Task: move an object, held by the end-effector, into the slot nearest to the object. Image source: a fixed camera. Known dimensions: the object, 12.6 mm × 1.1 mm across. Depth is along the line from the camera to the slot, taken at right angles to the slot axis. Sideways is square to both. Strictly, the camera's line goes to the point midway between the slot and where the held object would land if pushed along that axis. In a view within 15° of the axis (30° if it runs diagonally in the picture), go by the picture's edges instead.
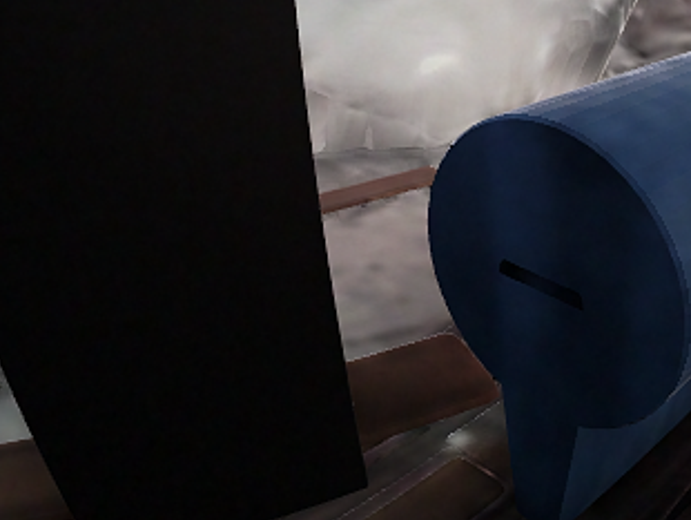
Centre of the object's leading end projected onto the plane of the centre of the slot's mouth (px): (549, 316)
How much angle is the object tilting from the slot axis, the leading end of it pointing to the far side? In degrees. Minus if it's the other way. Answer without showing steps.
-11.1
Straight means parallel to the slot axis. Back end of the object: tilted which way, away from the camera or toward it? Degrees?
Away from the camera, 11.1°
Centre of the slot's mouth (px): (539, 283)
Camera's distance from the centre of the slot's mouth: 9.1 cm
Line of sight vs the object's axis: 67.7 deg
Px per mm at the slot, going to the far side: 5.3
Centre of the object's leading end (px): (479, 360)
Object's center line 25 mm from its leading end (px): (265, 422)
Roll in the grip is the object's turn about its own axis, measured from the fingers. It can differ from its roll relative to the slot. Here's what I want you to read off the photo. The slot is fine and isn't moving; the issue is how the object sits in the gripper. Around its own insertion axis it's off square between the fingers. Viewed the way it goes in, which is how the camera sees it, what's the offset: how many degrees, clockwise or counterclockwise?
9.2 degrees clockwise
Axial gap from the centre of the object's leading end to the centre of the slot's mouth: 12.3 mm
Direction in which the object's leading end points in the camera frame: [0.87, -0.17, 0.46]
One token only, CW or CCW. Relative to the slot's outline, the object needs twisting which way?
CCW
